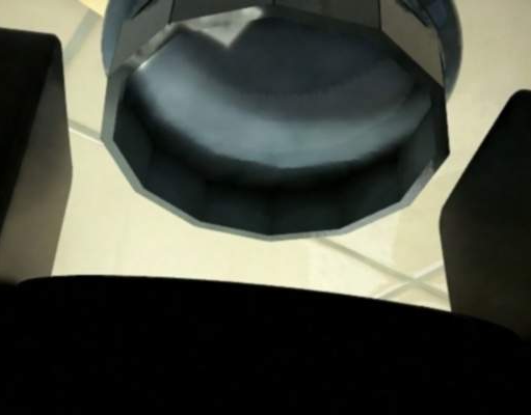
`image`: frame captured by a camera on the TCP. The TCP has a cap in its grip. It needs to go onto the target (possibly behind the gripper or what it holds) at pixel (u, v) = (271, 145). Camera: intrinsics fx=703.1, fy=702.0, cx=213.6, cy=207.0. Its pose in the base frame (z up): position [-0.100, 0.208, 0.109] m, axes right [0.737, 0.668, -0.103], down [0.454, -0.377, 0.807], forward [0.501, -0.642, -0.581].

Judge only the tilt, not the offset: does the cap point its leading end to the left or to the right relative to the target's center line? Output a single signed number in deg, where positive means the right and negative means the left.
1
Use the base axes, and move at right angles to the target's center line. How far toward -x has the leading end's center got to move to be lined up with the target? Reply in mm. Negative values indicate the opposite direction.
0
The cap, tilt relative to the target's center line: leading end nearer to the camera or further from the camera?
Nearer
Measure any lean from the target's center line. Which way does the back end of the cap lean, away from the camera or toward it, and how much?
Away from the camera, 22 degrees.
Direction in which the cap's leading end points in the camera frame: [0.11, -0.96, 0.24]
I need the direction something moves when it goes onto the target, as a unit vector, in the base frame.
[0.00, 0.00, -1.00]
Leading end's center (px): [259, 317]
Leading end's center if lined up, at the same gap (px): [258, 319]
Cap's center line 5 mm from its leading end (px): [254, 372]
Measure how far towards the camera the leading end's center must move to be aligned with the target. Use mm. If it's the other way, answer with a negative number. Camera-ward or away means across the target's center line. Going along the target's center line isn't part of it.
-1
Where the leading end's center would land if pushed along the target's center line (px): [272, 142]
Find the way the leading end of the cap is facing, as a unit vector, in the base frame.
[-0.24, 0.28, -0.93]
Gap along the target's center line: 21 mm
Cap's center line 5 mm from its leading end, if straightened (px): [255, 368]
